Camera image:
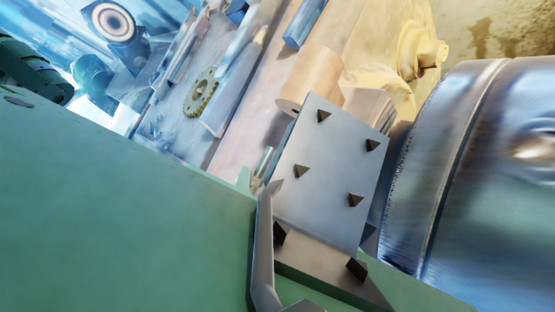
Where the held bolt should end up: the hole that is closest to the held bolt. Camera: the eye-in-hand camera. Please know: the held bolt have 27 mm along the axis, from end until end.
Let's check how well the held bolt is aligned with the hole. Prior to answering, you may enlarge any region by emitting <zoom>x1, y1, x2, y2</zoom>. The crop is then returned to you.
<zoom>220, 100, 320, 200</zoom>
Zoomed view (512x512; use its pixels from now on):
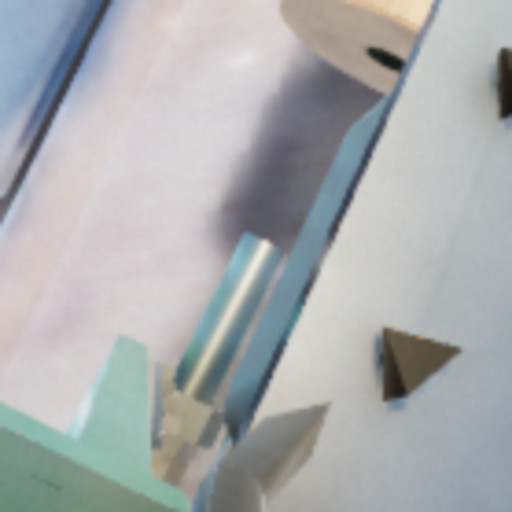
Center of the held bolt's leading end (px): [264, 243]
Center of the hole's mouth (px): [389, 60]
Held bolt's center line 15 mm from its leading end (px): [213, 346]
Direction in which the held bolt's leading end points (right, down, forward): [0.44, -0.90, 0.09]
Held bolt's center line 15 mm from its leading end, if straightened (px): [213, 346]
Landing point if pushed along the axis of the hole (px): [356, 57]
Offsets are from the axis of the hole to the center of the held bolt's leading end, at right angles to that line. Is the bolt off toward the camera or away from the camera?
away from the camera
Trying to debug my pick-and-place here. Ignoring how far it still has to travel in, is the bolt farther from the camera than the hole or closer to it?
Farther
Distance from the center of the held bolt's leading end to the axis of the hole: 7 mm
